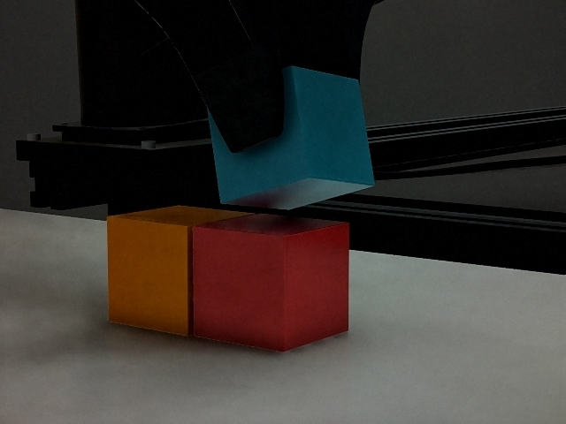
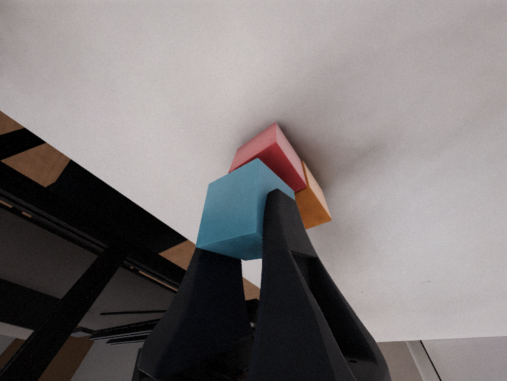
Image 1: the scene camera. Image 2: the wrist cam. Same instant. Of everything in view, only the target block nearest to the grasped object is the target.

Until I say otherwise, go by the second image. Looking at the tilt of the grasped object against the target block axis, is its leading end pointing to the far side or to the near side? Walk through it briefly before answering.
If it were straight, the grasped object would be seen about 38° from end-on
It's seen about 57° from end-on
Its rear end leans 57 - 38 = 19° to the far side, so its leading end points to the near side
Answer: near side
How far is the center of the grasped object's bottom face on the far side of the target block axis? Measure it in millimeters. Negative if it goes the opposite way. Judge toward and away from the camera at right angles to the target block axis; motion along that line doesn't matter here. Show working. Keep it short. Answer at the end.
The second image: leading end at (252, 187), target block at (267, 180)
The first image: leading end at (298, 194), target block at (271, 223)
Let g be the gap along the axis, d the offset away from the second image's camera, and s the offset to the right in the second image
s ≈ -9.6 mm
In the second image it looks 5.0 mm out along the axis: 0.57 g + 0.82 d + 0.06 s = 5.0
In the first image it looks 10.3 mm out along the axis: 0.99 g + 0.14 d - 0.03 s = 10.3
Solving: g = 10.1 mm, d = -0.3 mm
Answer: -0.3
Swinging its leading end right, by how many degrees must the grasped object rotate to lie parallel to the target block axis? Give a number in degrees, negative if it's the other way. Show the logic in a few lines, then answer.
Leading end at (252, 187)
30 mm back along its center line: (250, 232)
If it were straight, that would be at (246, 222)
The difference has a component of 4.0 px right
At about 1.86 px/mm, that's 4.0 / 1.86 = 2.2 mm
Its rear end leans asin(2.2 / 30) = 4° that way, so its leading end points left
Answer: 4
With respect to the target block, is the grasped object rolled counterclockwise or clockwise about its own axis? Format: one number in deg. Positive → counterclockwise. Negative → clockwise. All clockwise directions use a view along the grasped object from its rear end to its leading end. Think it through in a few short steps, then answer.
Across its leading end, its midline runs from (230, 196) to (278, 176)
Matched to the target block, that would run from (230, 196) to (278, 176)
So it's rolled about 0°
Answer: 0
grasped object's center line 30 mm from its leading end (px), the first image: (286, 113)
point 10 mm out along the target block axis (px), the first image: (271, 195)
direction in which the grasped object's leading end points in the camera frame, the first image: [0.14, 0.97, -0.17]
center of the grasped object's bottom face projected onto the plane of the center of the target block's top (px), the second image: (253, 178)
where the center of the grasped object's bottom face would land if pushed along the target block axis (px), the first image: (298, 223)
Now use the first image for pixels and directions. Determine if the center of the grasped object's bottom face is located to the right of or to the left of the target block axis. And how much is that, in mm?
right, 9.5 mm
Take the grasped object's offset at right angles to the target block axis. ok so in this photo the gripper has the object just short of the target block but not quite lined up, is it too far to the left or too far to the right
too far to the right
